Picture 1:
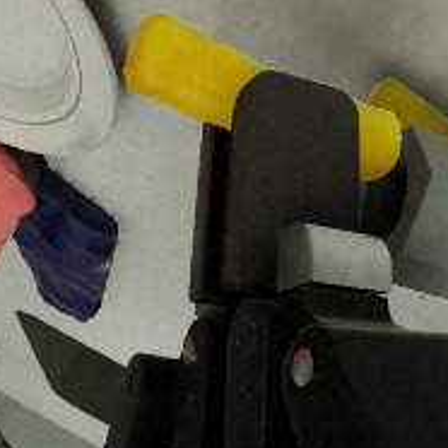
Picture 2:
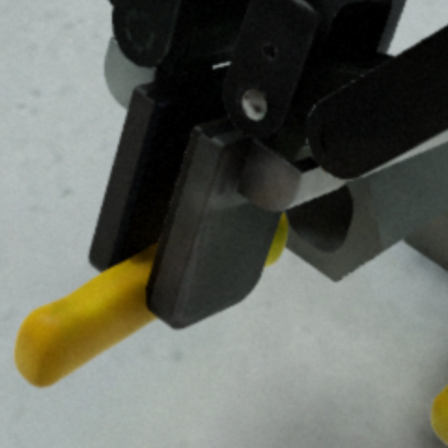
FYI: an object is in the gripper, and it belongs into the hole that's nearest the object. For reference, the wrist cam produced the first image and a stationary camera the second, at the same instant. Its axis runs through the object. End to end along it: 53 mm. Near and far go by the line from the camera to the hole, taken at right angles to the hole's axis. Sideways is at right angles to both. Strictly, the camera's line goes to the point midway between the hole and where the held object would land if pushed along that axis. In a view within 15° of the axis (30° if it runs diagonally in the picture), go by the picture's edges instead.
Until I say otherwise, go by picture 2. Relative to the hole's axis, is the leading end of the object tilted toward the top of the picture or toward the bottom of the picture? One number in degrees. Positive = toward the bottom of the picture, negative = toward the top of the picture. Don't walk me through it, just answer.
+1

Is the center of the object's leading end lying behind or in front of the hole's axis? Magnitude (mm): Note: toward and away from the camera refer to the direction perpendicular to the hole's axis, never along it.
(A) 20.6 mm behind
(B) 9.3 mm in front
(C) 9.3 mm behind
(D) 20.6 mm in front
C

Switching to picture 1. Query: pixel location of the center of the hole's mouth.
(383, 198)

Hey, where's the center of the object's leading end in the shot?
(389, 150)

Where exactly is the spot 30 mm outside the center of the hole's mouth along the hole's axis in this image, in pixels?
(248, 148)

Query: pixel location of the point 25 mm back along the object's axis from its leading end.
(277, 105)

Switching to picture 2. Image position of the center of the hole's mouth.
(318, 206)

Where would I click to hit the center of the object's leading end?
(272, 225)

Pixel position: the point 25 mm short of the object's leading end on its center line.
(169, 279)

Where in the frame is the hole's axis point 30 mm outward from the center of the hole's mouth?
(198, 273)

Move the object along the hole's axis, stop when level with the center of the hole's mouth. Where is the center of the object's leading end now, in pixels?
(286, 217)

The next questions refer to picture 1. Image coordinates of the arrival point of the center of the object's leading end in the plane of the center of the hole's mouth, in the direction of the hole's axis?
(405, 156)
